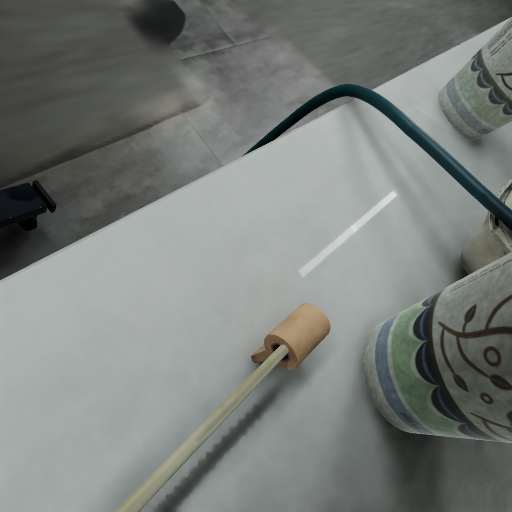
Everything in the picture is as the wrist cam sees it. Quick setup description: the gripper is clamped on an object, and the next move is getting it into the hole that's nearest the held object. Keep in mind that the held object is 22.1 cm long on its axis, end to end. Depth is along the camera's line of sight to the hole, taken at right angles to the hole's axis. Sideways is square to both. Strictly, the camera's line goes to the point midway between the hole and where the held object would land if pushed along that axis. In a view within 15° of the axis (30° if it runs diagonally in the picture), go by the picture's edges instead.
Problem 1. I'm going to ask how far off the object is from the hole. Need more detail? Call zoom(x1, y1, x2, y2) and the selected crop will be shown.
zoom(220, 290, 320, 390)
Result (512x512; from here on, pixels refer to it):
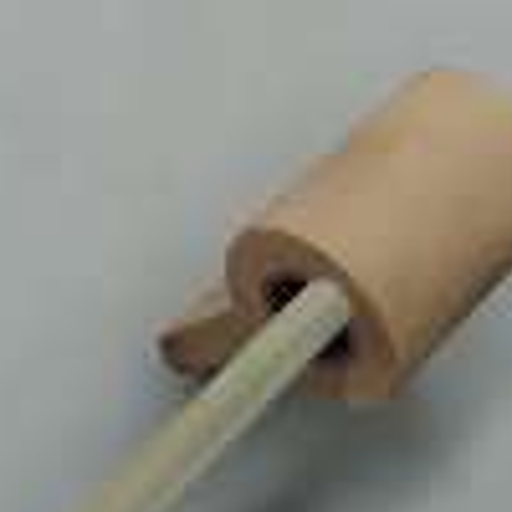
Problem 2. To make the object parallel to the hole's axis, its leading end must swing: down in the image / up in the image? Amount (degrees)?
Down, 1 degree
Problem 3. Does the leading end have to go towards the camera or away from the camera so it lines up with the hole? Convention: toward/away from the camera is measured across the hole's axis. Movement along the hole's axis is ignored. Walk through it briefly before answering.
Leading end at x=335, y=295, hole at x=308, y=319
Gap along the axis ≈ 1.3 mm
Pushed straight in, it lands at x=345, y=285
Its miss has a component of 50.1 px towards the camera
Scale that way ≈ 7.09 px/mm
Offset = 50.1 / 7.09 = 7.1 mm
Answer: Away
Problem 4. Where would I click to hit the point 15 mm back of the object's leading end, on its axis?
x=207, y=428
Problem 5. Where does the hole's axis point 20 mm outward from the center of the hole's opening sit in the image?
x=140, y=483
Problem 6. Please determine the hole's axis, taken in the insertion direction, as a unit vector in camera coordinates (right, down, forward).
[0.65, -0.45, 0.62]
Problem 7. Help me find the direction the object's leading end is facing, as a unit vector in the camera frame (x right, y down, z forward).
[0.65, -0.51, 0.57]
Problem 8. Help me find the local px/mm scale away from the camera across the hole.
6.9
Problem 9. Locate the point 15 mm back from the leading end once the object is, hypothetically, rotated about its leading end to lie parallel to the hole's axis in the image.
x=208, y=419
